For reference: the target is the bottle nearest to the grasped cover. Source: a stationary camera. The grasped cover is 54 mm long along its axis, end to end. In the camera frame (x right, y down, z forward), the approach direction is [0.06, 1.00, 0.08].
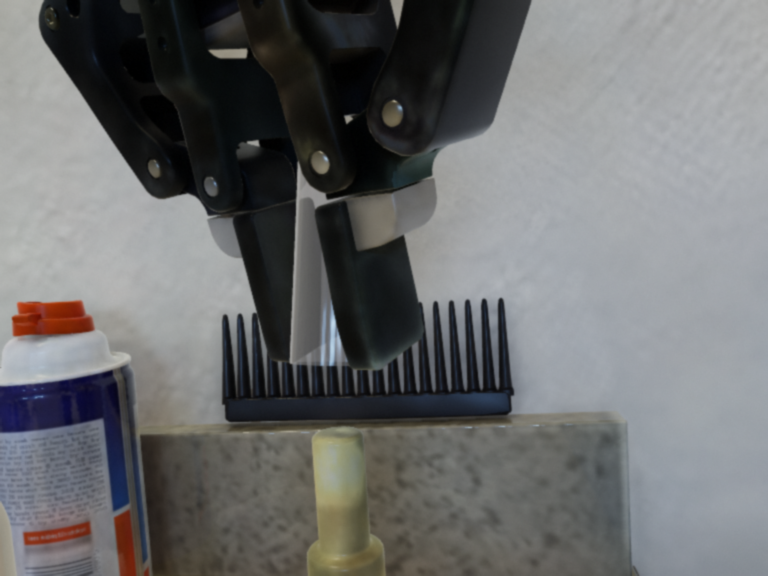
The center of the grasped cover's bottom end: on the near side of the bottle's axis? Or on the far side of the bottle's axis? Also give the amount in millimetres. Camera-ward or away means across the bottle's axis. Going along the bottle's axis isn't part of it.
Far side, 2.4 mm
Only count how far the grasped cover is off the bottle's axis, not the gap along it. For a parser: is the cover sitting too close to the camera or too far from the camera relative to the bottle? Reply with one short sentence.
It is too far from the camera.
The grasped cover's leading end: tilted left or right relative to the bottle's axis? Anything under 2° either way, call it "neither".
Left
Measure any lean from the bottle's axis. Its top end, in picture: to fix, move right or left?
left
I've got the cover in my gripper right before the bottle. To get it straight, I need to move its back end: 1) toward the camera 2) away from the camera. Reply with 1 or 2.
1
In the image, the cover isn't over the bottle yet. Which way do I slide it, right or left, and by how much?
Left, 0.7 mm
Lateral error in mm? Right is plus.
0.7 mm
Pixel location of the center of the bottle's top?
(337, 432)
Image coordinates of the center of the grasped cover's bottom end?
(335, 363)
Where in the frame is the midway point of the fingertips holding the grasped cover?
(346, 349)
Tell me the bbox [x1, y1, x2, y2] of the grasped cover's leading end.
[289, 361, 380, 366]
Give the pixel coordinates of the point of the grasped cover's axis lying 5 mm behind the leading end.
(335, 342)
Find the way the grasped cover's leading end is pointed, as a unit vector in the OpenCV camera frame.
[-0.01, 1.00, -0.08]
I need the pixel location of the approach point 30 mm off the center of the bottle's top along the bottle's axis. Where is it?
(328, 305)
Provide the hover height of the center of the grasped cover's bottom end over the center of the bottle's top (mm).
15.9 mm
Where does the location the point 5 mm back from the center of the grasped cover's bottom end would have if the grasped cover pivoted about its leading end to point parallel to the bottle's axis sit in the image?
(333, 342)
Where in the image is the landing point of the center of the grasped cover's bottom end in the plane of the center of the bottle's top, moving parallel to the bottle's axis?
(340, 429)
